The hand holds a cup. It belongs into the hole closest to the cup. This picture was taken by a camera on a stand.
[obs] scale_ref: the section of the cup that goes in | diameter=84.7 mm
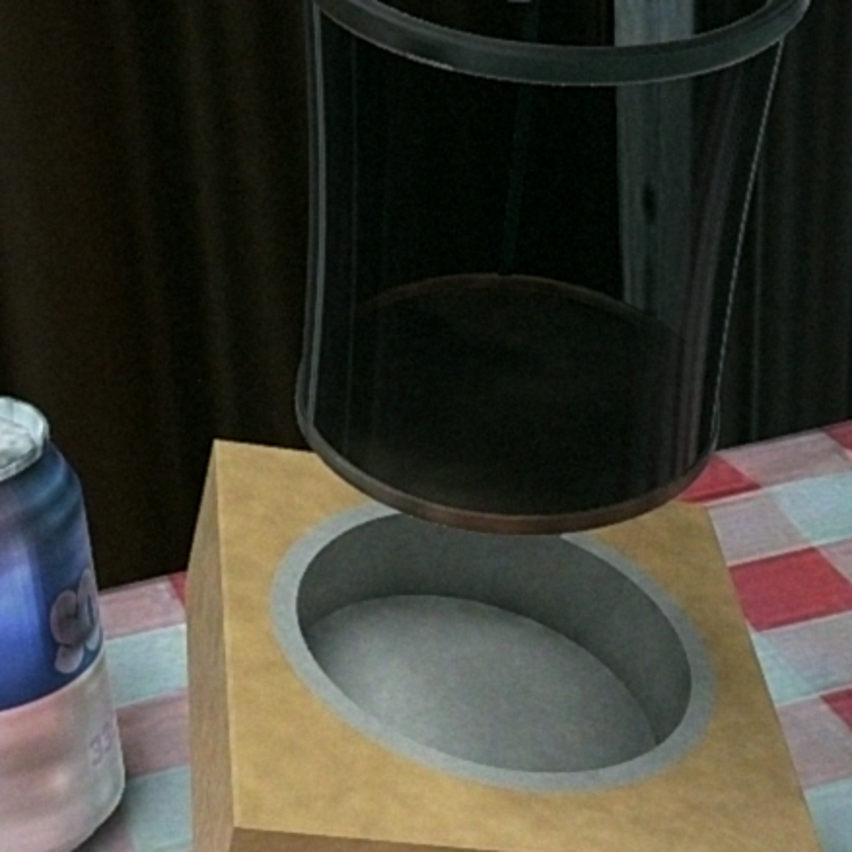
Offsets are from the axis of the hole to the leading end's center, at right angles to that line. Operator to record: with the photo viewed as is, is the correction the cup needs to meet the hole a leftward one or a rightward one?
Rightward
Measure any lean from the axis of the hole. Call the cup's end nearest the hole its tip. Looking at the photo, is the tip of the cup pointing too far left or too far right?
It's pointing too far right.
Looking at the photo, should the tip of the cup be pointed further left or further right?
It should be pointed further left.
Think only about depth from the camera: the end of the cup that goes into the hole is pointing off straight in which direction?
Away from the camera
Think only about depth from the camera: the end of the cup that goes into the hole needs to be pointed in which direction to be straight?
Toward the camera
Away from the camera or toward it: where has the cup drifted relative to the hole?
Toward it
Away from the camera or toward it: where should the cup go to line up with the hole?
Away from it
